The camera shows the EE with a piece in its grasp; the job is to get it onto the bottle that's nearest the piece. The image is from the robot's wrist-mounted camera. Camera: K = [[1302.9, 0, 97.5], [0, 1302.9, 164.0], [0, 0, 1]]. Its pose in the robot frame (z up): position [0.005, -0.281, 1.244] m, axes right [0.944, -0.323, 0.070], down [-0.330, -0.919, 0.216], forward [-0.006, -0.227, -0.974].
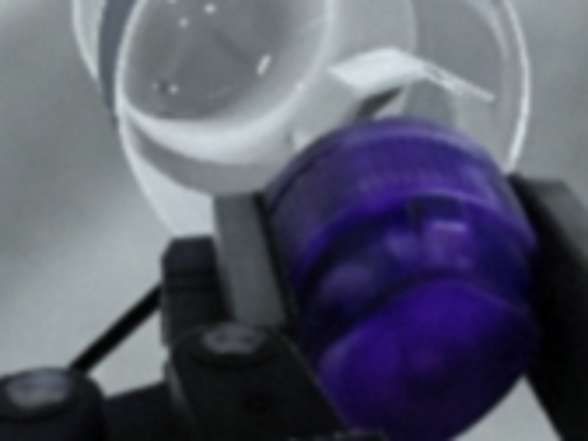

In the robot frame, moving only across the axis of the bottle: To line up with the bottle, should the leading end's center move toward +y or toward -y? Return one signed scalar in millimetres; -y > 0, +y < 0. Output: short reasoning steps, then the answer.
Move to the right ≈ 8.9 mm, along [0.95, -0.32, 0.00]
Move toward the bottom of the picture ≈ -4.9 mm, along [-0.32, -0.95, 0.00]
y: 8.9 × -0.32 + -4.9 × -0.95 = 1.8 mm
Answer: -1.8
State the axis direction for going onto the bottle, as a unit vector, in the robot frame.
[0.00, 0.00, -1.00]
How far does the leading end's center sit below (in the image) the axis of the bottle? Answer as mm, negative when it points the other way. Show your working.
Leading end at [383, 228], bottle at [418, 163]
Gap along the axis ≈ 15.0 mm
Pushed straight on, it lands at [352, 199]
Its miss has a component of 35.3 px toward the bottom of the picture
Scale that way ≈ 7.13 px/mm
Offset = 35.3 / 7.13 = 5.0 mm
Answer: 5.0
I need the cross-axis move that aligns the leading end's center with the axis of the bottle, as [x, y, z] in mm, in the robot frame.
[10.0, 1.8, 0.0]
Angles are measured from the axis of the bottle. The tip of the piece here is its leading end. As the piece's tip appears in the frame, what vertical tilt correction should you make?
Tip tilted down
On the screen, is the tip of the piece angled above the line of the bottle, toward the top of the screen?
Yes
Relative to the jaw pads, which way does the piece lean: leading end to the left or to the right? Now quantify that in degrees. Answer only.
0 degrees
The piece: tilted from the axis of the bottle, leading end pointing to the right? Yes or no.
yes
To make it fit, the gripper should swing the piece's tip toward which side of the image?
Left
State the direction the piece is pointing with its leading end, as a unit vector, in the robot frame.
[0.16, 0.25, -0.95]
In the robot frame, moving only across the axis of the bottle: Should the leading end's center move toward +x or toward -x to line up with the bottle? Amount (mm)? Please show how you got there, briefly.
Move to the right ≈ 8.9 mm, along [0.95, -0.32, 0.00]
Move toward the bottom of the picture ≈ -4.9 mm, along [-0.32, -0.95, 0.00]
x: 8.9 × 0.95 + -4.9 × -0.32 = 10.0 mm
Answer: +x, 10.0 mm
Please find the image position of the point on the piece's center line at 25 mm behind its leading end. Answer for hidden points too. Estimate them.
[425, 351]
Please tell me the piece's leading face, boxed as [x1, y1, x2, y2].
[257, 114, 511, 331]
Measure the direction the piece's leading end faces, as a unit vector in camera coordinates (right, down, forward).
[0.01, -0.49, 0.87]
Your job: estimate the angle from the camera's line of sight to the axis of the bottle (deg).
22 degrees
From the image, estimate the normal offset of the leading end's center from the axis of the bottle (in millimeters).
10.2 mm
